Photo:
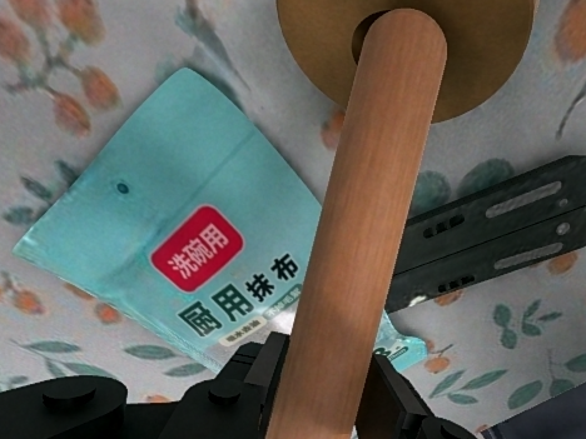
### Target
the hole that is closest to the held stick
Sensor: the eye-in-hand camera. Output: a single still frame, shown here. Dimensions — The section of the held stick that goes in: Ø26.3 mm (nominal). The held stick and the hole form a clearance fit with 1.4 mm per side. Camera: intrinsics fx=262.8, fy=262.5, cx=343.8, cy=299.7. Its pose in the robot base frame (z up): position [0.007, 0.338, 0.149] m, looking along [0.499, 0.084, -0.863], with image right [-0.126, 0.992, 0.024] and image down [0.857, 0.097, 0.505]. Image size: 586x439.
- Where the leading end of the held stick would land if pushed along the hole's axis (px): (407, 40)
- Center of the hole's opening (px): (393, 55)
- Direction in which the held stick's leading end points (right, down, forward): [0.24, -0.97, -0.04]
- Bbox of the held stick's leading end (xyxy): [366, 3, 447, 81]
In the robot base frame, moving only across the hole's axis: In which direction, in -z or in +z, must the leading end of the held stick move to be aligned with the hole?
-z
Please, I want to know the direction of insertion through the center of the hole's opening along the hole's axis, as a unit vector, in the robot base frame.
[-0.91, 0.12, -0.41]
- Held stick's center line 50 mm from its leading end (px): (366, 206)
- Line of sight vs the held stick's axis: 47 deg
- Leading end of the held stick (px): (405, 48)
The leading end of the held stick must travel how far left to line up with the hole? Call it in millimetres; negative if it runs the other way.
3.3
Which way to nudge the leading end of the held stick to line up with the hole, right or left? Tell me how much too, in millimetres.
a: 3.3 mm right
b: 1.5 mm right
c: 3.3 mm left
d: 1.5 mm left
c
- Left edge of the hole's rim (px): (351, 44)
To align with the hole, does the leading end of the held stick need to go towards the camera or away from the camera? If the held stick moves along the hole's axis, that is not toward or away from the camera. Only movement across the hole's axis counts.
Away
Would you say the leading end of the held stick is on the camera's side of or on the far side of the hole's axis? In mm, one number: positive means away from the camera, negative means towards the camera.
-6.4
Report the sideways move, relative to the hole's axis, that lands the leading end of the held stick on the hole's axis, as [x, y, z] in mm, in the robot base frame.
[2.4, -2.7, -6.2]
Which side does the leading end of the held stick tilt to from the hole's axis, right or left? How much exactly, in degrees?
Right, 1 deg
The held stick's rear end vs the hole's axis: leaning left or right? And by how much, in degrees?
Left, 1 deg
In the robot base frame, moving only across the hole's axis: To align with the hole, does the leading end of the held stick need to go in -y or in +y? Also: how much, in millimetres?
-y, 2.7 mm
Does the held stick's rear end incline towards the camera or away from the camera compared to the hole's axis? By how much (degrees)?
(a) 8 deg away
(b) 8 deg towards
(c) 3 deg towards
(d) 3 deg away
c
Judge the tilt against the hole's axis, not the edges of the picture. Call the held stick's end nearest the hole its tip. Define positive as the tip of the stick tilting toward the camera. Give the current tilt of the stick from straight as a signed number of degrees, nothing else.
-3
